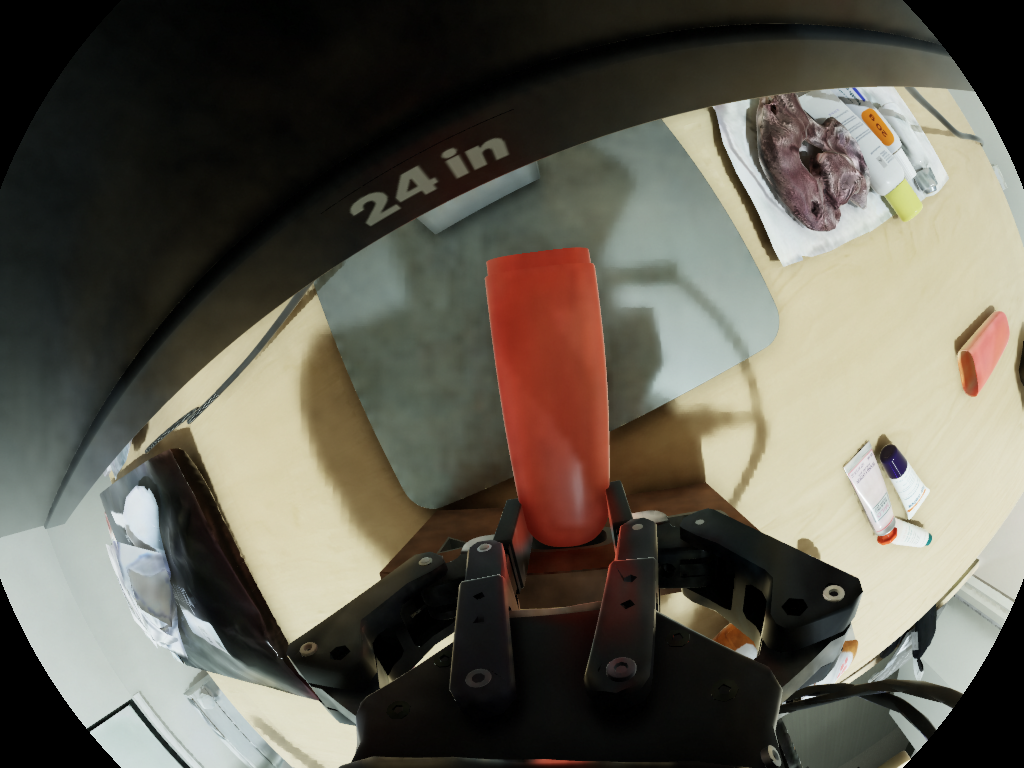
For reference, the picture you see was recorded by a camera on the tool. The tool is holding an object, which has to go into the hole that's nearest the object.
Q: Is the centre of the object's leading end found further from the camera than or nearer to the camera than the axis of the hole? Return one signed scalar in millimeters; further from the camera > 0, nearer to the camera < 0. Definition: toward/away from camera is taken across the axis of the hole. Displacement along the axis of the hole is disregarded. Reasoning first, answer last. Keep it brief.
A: Leading end at [568, 542], hole at [567, 539]
Gap along the axis ≈ 2.3 mm
Pushed straight in, it lands at [568, 547]
Its miss has a component of 8.4 px nearer to the camera
Scale that way ≈ 0.99 px/mm
Offset = 8.4 / 0.99 = 8.5 mm
=> -8.5

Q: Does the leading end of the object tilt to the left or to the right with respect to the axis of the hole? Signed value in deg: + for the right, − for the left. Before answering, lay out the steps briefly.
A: Leading end at [568, 542]
50 mm back along its center line: [558, 432]
If it were straight, that would be at [556, 430]
The difference has a component of 2.1 px to the right
At about 2.52 px/mm, that's 2.1 / 2.52 = 0.8 mm
Its tail end leans asin(0.8 / 50) = 1° that way, so its leading end points to the left
=> -1

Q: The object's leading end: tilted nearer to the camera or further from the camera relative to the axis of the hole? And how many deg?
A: further, 3 degrees

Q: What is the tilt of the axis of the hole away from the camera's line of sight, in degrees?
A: 64 degrees
